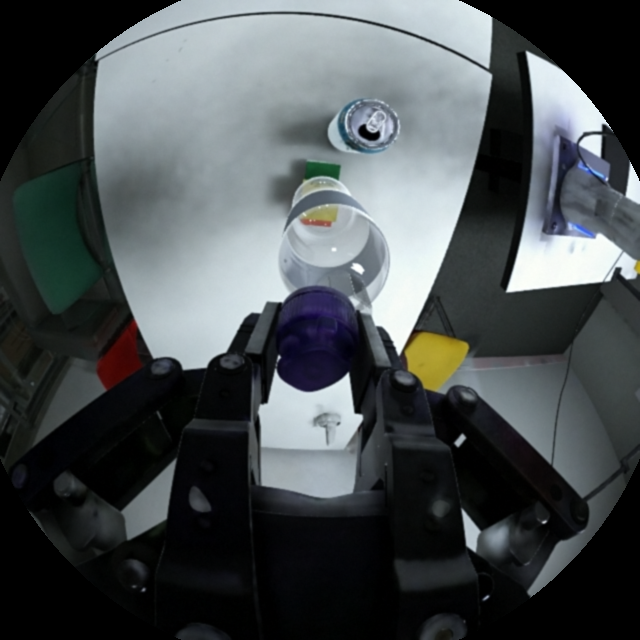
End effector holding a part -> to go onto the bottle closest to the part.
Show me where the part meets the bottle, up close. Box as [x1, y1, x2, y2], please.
[210, 210, 400, 400]
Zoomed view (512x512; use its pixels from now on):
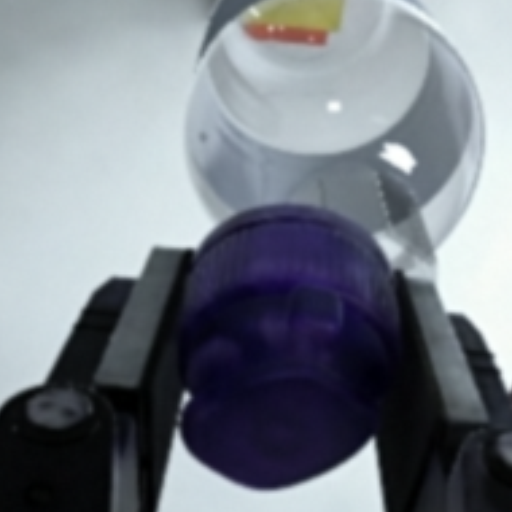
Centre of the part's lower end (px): (290, 291)
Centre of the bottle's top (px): (363, 295)
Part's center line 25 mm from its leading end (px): (283, 418)
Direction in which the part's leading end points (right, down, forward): [0.03, -0.64, 0.77]
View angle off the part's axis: 39.5°
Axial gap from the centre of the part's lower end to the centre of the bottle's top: 5.4 mm
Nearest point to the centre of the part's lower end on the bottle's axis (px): (367, 317)
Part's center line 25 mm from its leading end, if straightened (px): (296, 420)
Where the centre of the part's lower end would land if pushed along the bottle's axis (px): (289, 270)

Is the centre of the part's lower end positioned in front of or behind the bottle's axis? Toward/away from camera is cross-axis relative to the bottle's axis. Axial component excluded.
In front

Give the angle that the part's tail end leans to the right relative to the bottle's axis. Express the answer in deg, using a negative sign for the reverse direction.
-3.5

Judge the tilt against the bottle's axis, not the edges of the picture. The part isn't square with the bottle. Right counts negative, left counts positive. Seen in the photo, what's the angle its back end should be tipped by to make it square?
-3.5°
